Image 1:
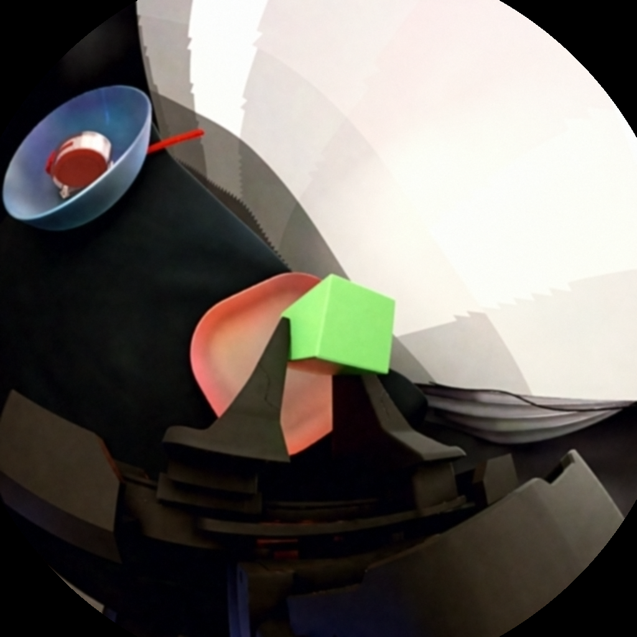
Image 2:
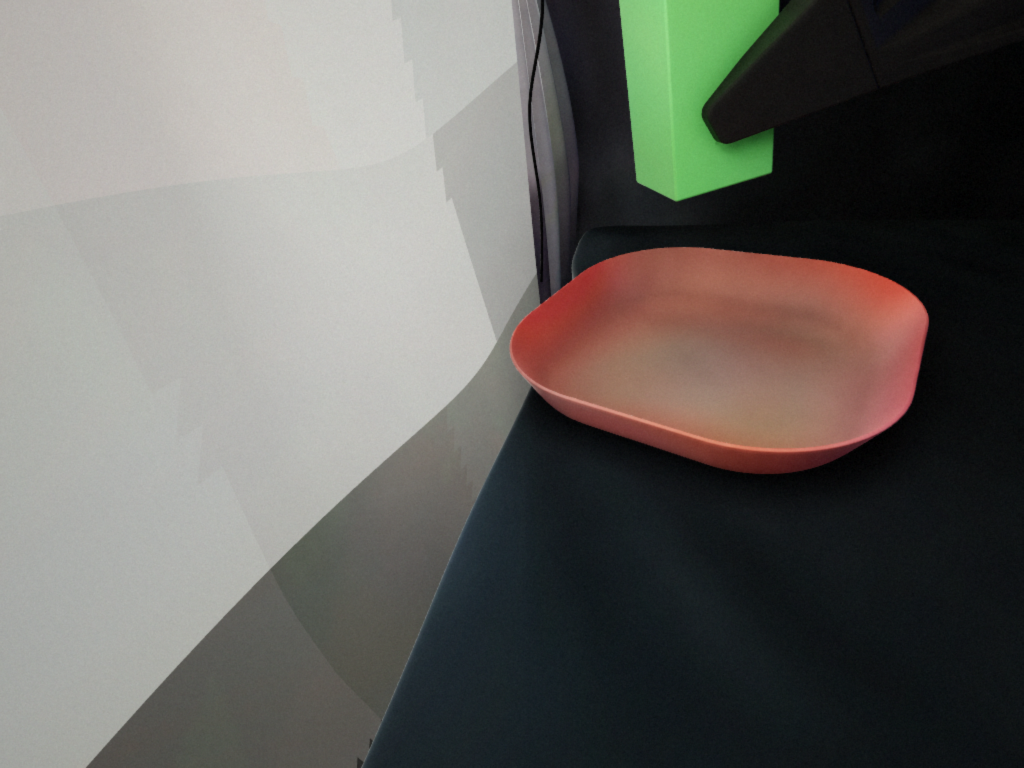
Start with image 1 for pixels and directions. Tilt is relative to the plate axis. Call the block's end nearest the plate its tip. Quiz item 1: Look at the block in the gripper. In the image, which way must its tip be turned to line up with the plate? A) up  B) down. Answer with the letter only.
A
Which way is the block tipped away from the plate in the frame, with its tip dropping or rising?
dropping
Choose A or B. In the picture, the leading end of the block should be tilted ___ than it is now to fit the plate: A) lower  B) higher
B
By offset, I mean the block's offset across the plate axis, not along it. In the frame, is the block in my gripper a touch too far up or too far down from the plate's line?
up
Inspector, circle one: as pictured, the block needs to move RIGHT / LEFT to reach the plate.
Right
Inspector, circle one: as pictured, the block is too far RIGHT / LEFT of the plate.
Left
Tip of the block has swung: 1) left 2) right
1
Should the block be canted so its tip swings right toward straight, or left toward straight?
Right
